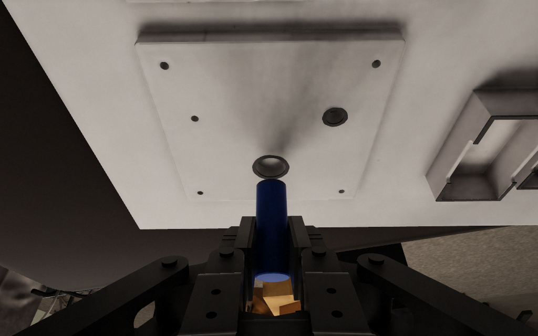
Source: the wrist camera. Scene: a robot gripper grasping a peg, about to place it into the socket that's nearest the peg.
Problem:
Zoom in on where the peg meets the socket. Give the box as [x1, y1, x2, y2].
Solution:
[190, 100, 400, 310]
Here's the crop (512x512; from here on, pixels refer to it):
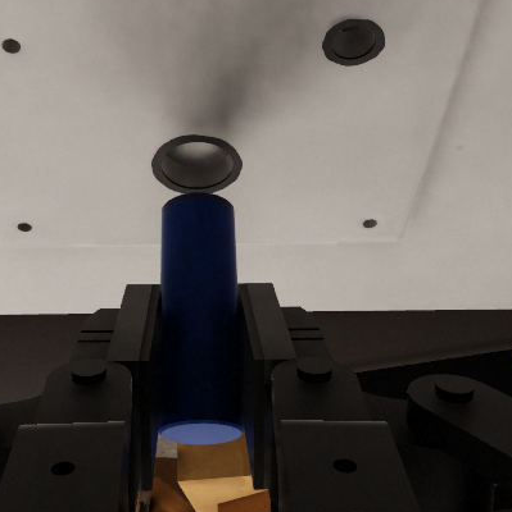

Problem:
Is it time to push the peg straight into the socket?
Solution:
Not yet. Tilt the peg's tail end 8° to the near side, pivoting on its leading end. Shift the peg 3.1 mm to the far side. Then slide it straight in.

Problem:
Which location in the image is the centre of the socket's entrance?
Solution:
(197, 166)

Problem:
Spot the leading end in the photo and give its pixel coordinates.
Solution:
(197, 209)

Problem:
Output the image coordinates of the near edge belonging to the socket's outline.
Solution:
(196, 141)

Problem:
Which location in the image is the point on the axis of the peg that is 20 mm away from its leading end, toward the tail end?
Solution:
(199, 292)

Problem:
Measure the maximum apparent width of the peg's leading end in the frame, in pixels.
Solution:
73

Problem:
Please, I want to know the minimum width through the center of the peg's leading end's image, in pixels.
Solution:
37

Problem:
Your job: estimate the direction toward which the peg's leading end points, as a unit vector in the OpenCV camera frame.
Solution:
[-0.01, -0.83, 0.55]

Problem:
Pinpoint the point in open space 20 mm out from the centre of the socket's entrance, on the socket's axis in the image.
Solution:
(198, 234)

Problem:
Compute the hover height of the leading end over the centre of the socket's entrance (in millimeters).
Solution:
15.6

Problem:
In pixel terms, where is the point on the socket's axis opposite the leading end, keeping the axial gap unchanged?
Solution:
(197, 218)

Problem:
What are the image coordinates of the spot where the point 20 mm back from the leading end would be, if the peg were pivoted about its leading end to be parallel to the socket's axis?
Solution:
(198, 286)

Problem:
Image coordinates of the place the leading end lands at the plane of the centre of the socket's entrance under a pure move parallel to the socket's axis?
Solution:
(197, 157)

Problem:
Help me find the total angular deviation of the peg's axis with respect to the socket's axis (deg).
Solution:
8
